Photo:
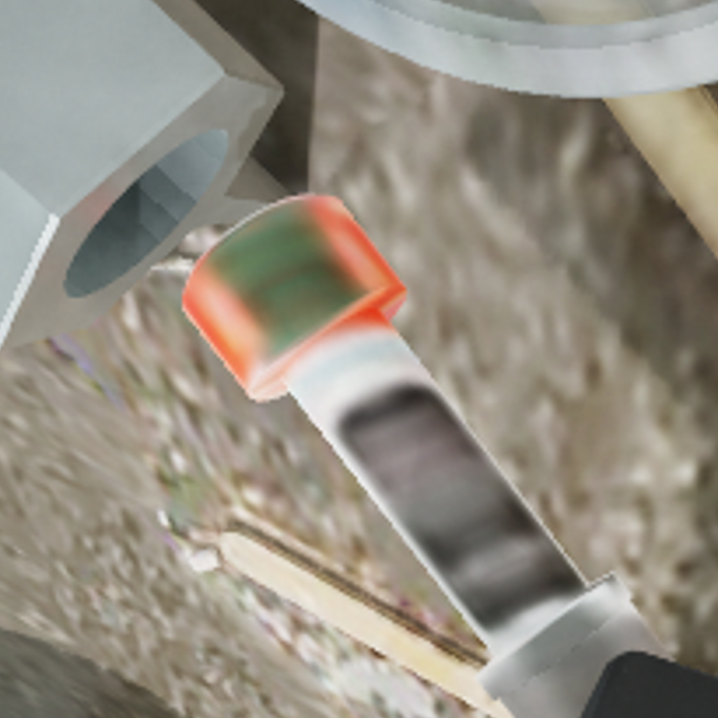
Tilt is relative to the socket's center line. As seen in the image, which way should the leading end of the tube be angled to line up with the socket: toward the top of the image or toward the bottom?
bottom
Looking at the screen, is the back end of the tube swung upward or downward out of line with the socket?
downward
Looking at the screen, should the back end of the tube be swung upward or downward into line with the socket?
upward
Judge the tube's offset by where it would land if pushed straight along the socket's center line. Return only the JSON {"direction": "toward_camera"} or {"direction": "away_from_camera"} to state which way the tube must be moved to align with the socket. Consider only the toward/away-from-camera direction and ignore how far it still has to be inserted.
{"direction": "toward_camera"}
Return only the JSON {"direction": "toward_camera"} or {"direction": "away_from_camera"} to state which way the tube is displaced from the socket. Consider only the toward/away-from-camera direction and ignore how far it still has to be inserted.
{"direction": "away_from_camera"}
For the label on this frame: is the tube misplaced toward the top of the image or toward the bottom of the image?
Top
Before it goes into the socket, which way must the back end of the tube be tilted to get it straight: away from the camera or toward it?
The back end must be tilted 9° away from the camera.
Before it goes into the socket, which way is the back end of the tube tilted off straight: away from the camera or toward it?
The back end is tilted 9° toward the camera.
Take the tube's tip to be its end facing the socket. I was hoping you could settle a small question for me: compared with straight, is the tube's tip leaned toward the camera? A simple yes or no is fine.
No
